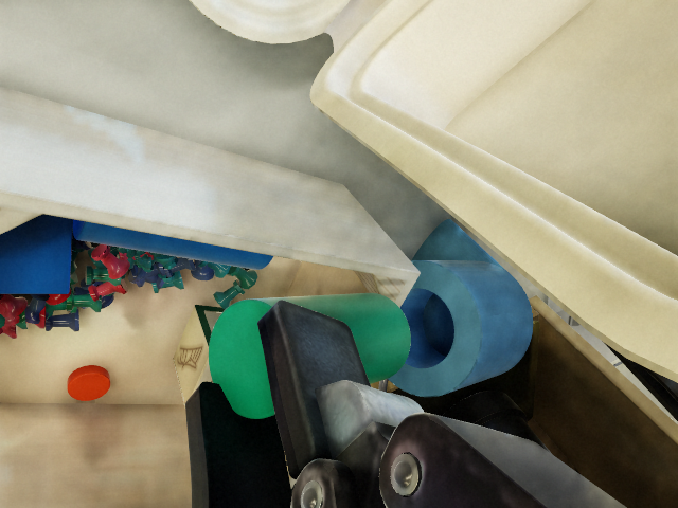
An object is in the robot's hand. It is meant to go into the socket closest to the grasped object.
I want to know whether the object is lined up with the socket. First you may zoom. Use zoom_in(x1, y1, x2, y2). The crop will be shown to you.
zoom_in(150, 60, 570, 480)
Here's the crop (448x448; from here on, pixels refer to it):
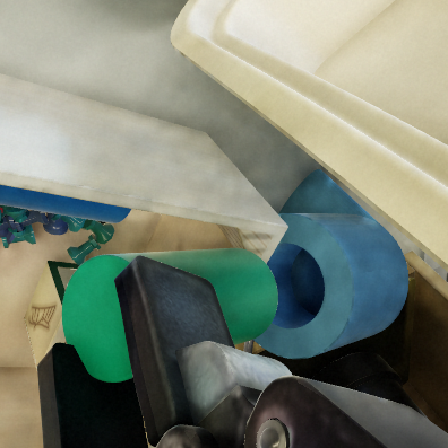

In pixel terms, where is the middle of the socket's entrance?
(286, 285)

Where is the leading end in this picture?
(237, 294)

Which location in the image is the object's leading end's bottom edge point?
(245, 341)

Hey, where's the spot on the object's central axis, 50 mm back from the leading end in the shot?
(125, 314)

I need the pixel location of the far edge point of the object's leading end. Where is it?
(199, 300)

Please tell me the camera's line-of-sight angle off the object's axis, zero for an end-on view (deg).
31°

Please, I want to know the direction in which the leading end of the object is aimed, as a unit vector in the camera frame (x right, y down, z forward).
[0.55, 0.03, 0.83]

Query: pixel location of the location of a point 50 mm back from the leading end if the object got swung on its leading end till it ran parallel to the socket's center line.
(107, 315)

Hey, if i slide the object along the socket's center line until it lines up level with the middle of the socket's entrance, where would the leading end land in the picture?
(300, 284)

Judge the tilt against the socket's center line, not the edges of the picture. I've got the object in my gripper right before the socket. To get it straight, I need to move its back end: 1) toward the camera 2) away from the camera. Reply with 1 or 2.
2

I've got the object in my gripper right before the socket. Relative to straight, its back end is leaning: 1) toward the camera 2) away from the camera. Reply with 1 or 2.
1

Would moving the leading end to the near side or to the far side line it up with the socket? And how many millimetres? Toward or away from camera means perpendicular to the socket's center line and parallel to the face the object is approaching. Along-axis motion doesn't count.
far side, 5.8 mm
